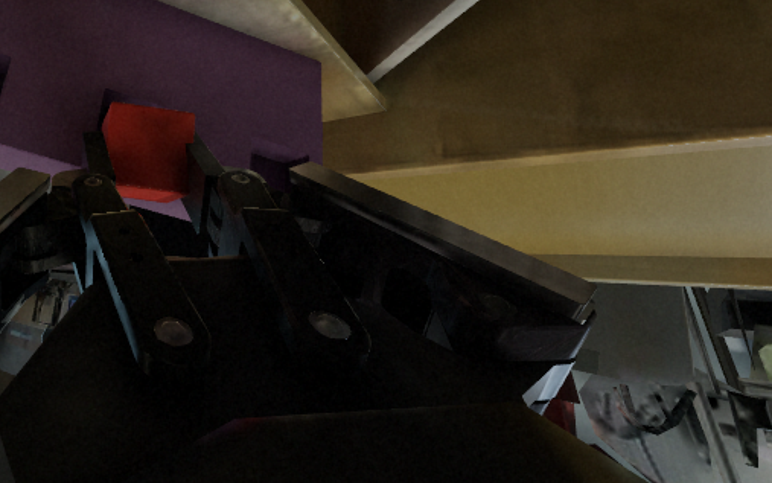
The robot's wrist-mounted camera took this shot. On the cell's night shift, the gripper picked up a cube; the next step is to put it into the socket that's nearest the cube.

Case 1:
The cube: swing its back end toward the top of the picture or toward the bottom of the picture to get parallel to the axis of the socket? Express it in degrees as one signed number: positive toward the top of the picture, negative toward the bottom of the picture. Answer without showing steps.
5
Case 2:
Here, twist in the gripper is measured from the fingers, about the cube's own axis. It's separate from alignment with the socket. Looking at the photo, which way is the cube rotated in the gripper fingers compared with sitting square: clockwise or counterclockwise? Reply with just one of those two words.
clockwise
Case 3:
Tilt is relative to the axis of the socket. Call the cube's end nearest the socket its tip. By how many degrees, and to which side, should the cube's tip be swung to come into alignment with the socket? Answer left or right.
13 degrees, left
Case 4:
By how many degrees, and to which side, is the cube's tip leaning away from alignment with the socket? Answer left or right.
13 degrees, right
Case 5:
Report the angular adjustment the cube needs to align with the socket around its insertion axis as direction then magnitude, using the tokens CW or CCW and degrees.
CW 5
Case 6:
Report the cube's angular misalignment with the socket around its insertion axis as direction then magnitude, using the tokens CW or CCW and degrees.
CCW 5
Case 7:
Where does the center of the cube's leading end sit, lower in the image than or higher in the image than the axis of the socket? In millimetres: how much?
Lower, 16 mm
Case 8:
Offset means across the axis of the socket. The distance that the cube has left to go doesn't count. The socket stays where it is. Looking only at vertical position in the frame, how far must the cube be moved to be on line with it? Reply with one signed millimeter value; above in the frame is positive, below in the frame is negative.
+16 mm
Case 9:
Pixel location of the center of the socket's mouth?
(133, 130)
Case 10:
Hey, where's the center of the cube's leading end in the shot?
(134, 162)
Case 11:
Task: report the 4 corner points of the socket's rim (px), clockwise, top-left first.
(104, 87), (171, 109), (162, 174), (91, 153)
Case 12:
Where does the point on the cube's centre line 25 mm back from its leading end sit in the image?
(147, 149)
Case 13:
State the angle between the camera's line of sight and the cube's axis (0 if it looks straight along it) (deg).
15°
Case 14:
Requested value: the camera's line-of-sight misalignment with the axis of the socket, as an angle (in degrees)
30°
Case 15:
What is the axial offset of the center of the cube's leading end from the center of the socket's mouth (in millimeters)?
7 mm
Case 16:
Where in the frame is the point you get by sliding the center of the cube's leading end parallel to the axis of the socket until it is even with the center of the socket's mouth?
(128, 166)
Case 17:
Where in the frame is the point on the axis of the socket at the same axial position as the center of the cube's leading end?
(139, 125)
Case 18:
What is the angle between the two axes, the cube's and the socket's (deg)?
14°
